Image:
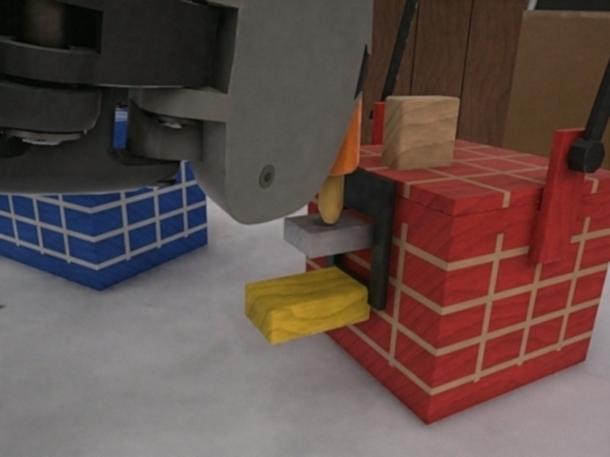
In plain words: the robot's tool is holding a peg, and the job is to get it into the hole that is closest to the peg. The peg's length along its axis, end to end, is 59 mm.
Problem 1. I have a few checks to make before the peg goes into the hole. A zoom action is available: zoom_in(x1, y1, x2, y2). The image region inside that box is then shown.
zoom_in(270, 150, 400, 280)
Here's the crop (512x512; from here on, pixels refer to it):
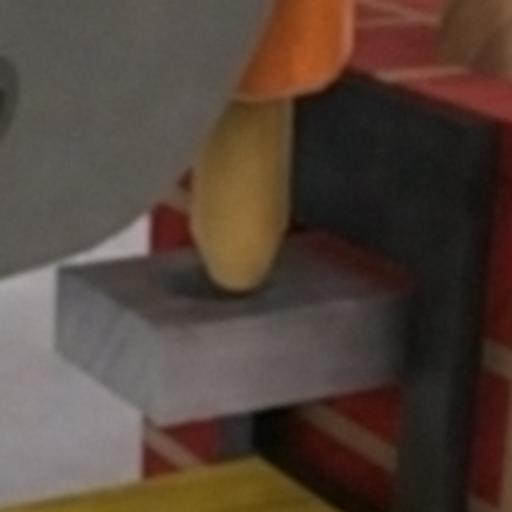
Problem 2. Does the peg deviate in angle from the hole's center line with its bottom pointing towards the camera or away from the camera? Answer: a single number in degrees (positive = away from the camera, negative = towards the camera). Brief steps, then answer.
Bottom at [238, 281]
10 mm back along its center line: [241, 142]
If it were straight, that would be at [245, 137]
The difference has a component of 4.2 px towards the camera
At about 3.61 px/mm, that's 4.2 / 3.61 = 1.2 mm
Its top leans asin(1.2 / 10) = 7° that way, so its bottom points away from the camera
Final answer: 7
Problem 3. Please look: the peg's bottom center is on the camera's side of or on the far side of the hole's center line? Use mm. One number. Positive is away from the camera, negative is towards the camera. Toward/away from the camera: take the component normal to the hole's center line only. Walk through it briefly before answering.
Bottom at [238, 281], hole at [215, 280]
Gap along the axis ≈ 2.7 mm
Pushed straight in, it lands at [236, 318]
Its miss has a component of 37.0 px towards the camera
Scale that way ≈ 4.47 px/mm
Offset = 37.0 / 4.47 = 8.3 mm
Final answer: -8.3
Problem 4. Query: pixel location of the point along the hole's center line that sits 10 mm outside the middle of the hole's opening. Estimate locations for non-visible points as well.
[221, 146]
